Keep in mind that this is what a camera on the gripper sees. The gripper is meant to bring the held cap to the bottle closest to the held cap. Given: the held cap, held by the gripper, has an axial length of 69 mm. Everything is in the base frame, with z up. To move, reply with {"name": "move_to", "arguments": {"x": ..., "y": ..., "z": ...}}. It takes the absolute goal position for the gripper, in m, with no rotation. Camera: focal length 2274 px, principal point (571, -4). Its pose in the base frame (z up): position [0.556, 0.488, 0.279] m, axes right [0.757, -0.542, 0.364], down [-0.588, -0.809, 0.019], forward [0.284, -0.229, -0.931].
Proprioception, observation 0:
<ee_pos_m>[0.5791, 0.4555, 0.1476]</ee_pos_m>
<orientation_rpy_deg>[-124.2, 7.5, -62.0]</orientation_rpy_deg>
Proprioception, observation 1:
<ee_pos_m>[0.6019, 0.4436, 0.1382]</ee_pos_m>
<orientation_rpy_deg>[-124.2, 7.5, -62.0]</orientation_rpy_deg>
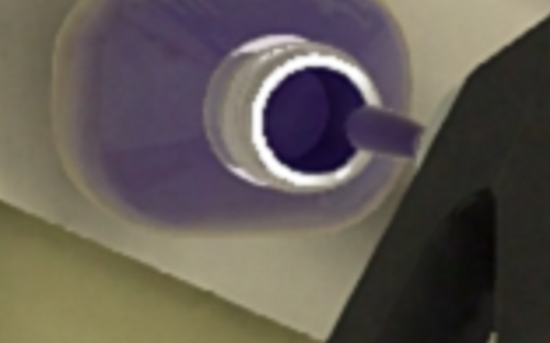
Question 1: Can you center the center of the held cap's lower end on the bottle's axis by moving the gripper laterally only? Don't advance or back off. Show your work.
Now at [0.6019, 0.4436, 0.1382]
Move by [-0.0021, 0.0019, 0.0000]
x: 0.6019 - 0.0021 = 0.5998
y: 0.4436 + 0.0019 = 0.4455
z: 0.1382 + 0.0000 = 0.1382
Answer: {"name": "move_to", "arguments": {"x": 0.5998, "y": 0.4455, "z": 0.1382}}

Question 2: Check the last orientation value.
[-124.2, 7.5, -62.0]

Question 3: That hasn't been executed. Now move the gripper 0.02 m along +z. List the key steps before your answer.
Now at [0.6019, 0.4436, 0.1382]
Move by [0.0000, 0.0000, 0.0200]
x: 0.6019 + 0.0000 = 0.6019
y: 0.4436 + 0.0000 = 0.4436
z: 0.1382 + 0.0200 = 0.1582
Answer: {"name": "move_to", "arguments": {"x": 0.6019, "y": 0.4436, "z": 0.1582}}

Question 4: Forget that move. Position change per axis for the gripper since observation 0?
[0.0228, -0.0119, -0.0094]
